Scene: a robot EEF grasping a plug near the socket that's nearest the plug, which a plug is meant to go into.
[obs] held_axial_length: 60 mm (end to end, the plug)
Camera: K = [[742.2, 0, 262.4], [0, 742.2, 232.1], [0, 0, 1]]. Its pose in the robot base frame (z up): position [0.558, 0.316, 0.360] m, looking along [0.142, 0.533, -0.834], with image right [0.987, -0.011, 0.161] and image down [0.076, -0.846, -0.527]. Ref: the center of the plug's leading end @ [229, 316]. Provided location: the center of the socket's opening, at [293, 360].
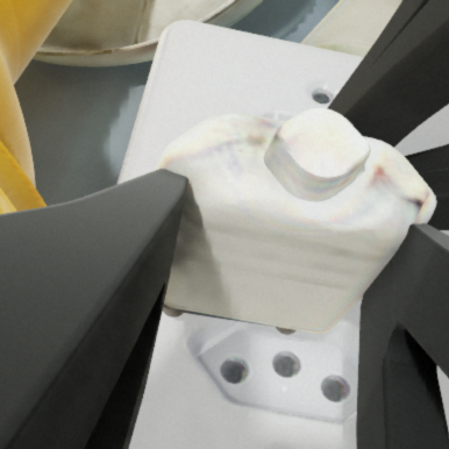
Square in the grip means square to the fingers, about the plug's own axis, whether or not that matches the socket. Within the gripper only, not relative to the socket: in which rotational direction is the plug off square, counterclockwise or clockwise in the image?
Counterclockwise
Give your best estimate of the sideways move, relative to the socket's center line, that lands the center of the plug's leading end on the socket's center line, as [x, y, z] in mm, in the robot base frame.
[11.9, -5.9, 0.0]
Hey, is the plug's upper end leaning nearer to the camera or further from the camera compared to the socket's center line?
Nearer
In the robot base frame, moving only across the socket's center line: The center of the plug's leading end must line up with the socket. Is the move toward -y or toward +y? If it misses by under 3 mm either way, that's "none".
-y
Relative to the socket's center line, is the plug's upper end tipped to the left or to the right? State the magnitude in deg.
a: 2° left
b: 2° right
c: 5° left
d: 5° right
d
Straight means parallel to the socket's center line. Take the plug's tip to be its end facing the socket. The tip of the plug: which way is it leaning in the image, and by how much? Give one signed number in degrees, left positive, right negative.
5°
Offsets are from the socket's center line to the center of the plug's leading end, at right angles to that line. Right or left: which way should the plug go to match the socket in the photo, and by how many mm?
Right, 13.2 mm
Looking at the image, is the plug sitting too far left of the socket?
Yes
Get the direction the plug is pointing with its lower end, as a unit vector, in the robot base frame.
[-0.04, 0.14, -0.99]
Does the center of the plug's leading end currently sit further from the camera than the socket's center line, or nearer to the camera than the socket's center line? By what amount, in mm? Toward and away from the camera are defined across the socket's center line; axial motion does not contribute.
Further, 1.4 mm
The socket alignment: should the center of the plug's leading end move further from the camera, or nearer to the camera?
Nearer
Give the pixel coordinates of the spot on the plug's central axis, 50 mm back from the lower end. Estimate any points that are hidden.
[300, 185]
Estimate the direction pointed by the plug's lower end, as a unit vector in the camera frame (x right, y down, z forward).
[-0.20, 0.40, 0.90]
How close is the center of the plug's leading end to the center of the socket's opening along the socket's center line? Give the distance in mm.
4.2 mm
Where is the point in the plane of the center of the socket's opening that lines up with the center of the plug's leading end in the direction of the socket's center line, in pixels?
[226, 326]
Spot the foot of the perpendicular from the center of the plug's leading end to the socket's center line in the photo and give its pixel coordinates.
[298, 351]
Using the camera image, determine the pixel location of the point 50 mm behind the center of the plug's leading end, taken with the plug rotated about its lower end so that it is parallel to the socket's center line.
[282, 131]
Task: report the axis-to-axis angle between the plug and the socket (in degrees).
9°
